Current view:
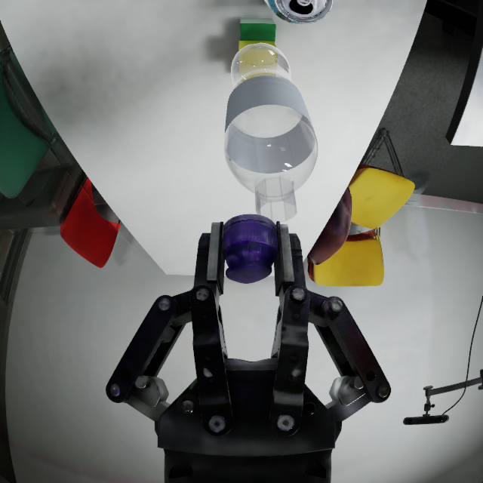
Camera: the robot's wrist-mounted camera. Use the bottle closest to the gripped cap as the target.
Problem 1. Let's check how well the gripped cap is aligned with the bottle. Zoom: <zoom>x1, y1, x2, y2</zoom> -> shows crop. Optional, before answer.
<zoom>140, 150, 320, 330</zoom>
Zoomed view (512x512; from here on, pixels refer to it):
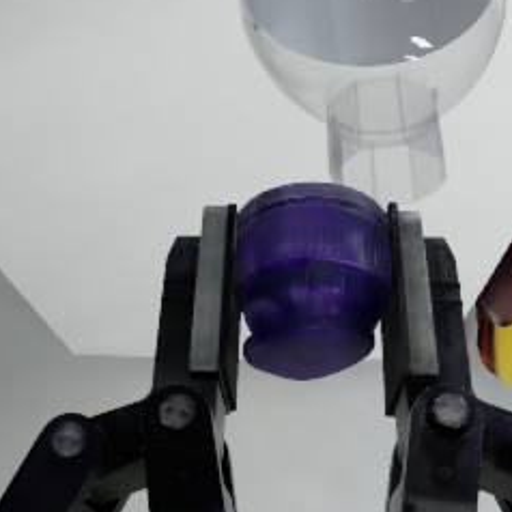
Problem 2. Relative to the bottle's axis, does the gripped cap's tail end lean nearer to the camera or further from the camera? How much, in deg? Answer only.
Nearer, 6°
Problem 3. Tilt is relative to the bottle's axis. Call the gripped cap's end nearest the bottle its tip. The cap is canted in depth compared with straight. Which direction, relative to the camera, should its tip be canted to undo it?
Toward the camera
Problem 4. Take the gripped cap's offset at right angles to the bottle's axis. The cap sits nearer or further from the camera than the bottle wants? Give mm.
Nearer, 3.1 mm.
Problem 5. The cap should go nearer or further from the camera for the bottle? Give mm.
Further, 3.1 mm.
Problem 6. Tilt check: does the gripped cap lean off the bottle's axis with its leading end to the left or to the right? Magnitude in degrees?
0°
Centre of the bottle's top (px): (389, 177)
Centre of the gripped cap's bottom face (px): (311, 229)
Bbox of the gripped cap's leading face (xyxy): [234, 180, 389, 270]
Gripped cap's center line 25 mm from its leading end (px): (312, 340)
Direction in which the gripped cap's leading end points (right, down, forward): [0.01, -0.85, 0.53]
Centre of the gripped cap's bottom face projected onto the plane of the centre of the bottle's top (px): (310, 172)
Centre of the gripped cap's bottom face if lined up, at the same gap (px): (393, 233)
